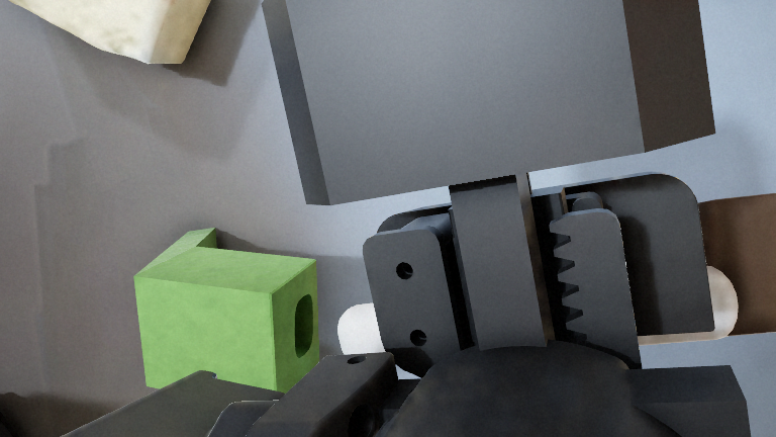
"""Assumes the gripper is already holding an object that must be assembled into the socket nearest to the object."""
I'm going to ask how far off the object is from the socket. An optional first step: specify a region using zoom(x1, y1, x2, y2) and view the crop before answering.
zoom(270, 260, 410, 400)
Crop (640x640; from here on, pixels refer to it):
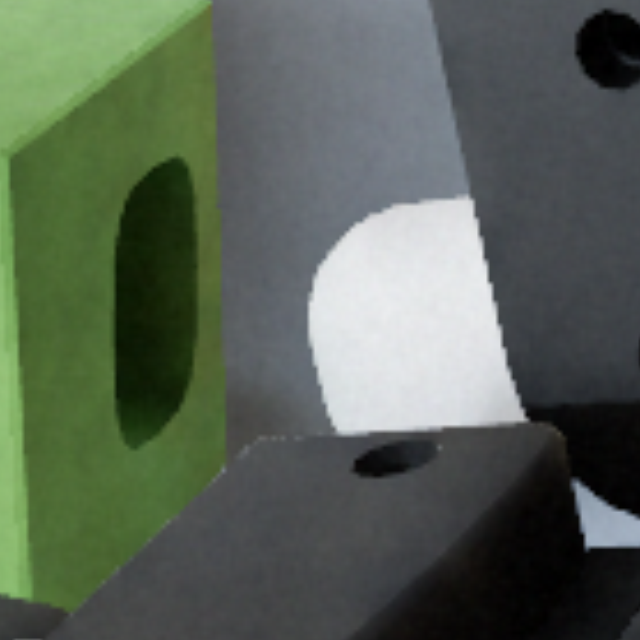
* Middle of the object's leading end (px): [325, 355]
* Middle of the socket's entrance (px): [156, 301]
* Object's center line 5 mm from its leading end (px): [387, 349]
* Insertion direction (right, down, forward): [-0.95, -0.08, 0.29]
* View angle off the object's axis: 65°
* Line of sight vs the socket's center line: 66°
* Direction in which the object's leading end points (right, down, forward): [-0.93, 0.15, 0.33]
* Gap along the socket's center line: 11.1 mm
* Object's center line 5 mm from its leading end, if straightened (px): [389, 364]
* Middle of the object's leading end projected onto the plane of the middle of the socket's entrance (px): [187, 334]
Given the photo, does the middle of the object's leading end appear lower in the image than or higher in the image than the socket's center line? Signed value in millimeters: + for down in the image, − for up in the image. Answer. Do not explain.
2.0
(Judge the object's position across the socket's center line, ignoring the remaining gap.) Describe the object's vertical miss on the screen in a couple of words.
Too far down
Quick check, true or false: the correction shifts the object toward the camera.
True
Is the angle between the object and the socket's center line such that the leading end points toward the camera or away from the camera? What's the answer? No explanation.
Away
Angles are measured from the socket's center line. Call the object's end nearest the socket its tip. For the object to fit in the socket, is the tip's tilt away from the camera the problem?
Yes
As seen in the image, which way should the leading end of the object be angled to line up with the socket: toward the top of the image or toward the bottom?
top
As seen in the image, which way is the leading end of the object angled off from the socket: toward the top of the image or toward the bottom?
bottom
